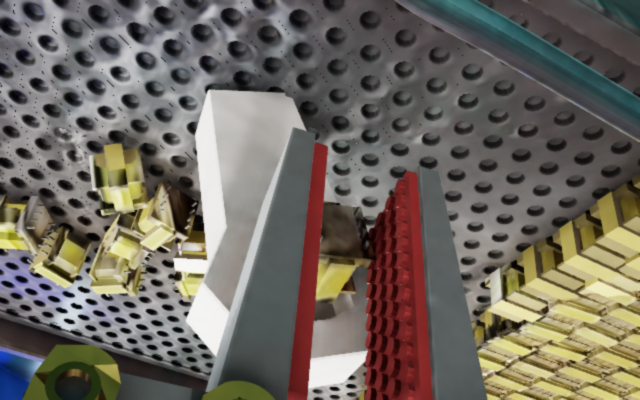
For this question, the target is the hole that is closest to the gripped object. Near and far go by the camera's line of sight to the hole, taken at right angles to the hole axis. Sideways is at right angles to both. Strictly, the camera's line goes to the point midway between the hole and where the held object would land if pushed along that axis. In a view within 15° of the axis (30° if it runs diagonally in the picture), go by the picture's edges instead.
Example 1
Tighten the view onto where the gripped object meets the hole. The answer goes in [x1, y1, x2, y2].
[200, 170, 400, 370]
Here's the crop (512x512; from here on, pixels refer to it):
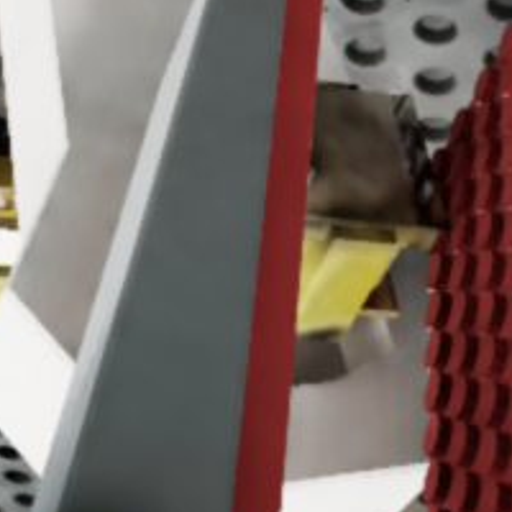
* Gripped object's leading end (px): [295, 257]
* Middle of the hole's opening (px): [262, 267]
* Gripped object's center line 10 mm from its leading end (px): [333, 183]
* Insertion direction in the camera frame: [-0.33, 0.57, 0.75]
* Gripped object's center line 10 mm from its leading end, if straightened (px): [334, 198]
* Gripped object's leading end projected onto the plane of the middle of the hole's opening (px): [281, 277]
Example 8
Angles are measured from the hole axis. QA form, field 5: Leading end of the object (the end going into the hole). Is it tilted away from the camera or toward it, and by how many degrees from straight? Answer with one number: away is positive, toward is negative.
-8°
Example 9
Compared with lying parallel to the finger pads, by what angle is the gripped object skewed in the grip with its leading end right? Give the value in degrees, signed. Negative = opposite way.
0
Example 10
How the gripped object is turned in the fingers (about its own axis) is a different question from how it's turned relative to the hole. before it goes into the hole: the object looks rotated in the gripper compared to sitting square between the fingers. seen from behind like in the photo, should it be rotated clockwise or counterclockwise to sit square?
clockwise
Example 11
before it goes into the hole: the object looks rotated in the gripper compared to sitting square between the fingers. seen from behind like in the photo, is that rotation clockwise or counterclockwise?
counterclockwise
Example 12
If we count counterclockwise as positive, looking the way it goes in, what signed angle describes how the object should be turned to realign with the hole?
10°
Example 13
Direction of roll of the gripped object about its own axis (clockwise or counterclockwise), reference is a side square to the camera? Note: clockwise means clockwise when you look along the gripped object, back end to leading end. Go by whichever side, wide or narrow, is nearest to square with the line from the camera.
Counterclockwise
